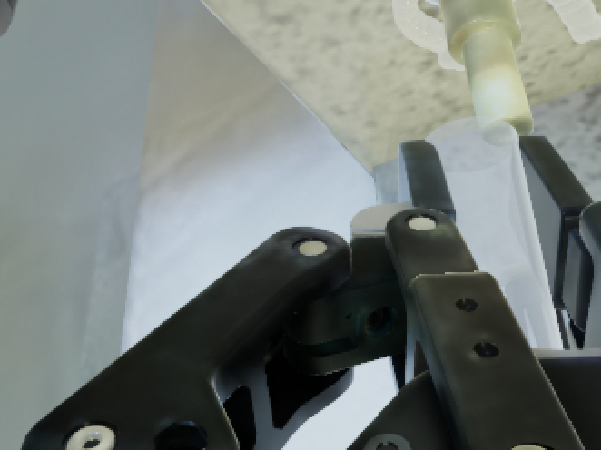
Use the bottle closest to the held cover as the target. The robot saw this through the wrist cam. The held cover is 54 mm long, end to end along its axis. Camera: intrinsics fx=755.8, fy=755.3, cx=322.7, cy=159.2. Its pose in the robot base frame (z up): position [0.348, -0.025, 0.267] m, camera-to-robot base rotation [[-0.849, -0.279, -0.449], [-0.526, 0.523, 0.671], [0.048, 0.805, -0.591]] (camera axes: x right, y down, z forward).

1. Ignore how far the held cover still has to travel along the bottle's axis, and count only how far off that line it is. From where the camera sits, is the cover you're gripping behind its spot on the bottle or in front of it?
In front
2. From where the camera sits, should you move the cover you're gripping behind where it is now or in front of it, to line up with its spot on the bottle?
Behind
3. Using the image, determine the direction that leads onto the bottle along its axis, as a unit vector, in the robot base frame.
[0.00, 0.00, -1.00]
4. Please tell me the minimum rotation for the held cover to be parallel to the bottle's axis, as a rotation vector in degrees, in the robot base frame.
[1, 0, 0]
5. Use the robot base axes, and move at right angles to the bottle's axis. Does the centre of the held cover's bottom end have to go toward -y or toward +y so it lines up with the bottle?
-y
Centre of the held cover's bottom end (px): (469, 145)
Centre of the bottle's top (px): (507, 133)
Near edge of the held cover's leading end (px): (462, 117)
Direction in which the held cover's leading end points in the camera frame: [-0.03, -0.82, 0.58]
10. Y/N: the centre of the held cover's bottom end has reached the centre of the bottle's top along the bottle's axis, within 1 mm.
No
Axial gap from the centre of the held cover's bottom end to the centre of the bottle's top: 4.4 mm
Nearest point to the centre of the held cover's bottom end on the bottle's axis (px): (511, 148)
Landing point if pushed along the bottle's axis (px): (466, 130)
